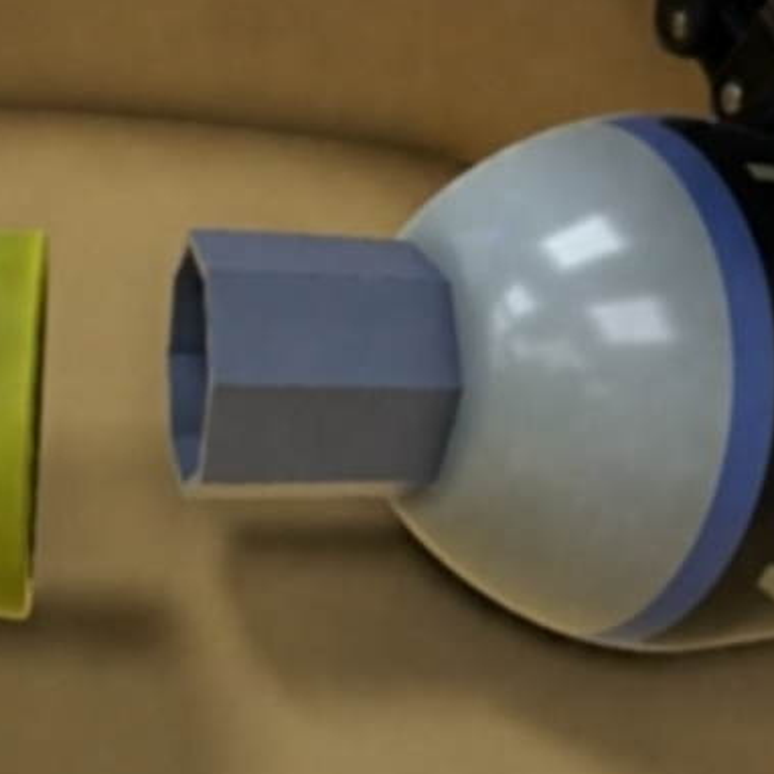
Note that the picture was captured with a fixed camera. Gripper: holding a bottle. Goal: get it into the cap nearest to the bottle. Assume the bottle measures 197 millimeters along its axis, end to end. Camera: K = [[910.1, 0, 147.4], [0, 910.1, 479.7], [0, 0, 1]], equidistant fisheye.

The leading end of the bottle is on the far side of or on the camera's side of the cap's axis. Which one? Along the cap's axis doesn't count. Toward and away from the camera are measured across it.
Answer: far side
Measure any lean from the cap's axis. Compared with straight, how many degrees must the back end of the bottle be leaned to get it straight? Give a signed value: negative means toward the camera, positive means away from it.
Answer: -2°
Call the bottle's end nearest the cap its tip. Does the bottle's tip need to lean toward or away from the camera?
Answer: It needs to lean away from the camera.
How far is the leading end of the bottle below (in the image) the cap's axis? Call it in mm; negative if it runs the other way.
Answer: -6.3
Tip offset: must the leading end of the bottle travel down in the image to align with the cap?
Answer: yes
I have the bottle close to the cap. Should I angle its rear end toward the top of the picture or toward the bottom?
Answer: Bottom
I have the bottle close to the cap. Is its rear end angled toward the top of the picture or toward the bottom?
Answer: Top
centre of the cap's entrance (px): (37, 424)
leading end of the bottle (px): (185, 366)
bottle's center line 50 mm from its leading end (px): (596, 378)
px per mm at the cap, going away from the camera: 0.5
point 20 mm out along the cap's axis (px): (261, 437)
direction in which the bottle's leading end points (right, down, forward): [-0.99, 0.01, -0.12]
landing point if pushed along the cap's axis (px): (44, 357)
